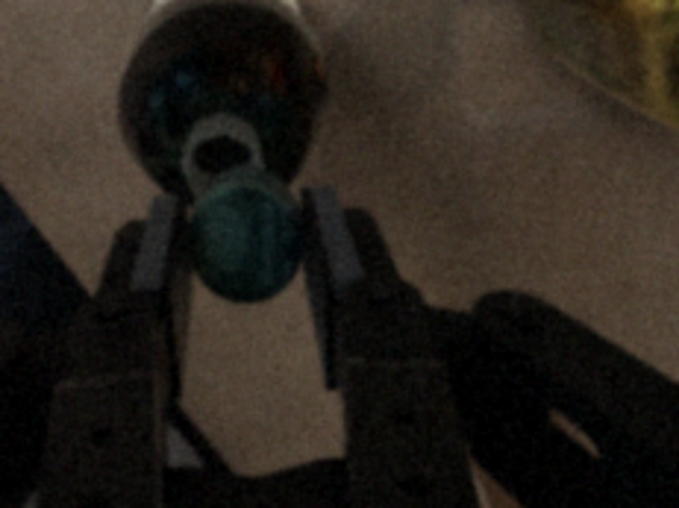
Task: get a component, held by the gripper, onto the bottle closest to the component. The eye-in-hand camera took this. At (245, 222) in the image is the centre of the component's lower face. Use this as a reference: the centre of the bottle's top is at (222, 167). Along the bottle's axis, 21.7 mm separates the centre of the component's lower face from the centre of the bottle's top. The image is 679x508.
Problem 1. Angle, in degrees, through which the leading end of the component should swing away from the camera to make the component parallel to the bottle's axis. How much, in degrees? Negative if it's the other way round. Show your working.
Leading end at (245, 222)
10 mm back along its center line: (245, 236)
If it were straight, that would be at (246, 245)
The difference has a component of 8.9 px nearer to the camera
At about 4.44 px/mm, that's 8.9 / 4.44 = 2.0 mm
Its tail end leans asin(2.0 / 10) = 12° that way, so its leading end points further from the camera
=> -12
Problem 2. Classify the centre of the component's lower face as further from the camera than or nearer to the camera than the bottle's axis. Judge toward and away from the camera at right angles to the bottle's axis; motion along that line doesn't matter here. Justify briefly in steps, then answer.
Leading end at (245, 222), bottle at (222, 167)
Gap along the axis ≈ 21.7 mm
Pushed straight on, it lands at (243, 179)
Its miss has a component of 12.3 px further from the camera
Scale that way ≈ 3.79 px/mm
Offset = 12.3 / 3.79 = 3.2 mm
=> further
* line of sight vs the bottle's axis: 24°
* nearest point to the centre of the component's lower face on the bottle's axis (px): (221, 208)
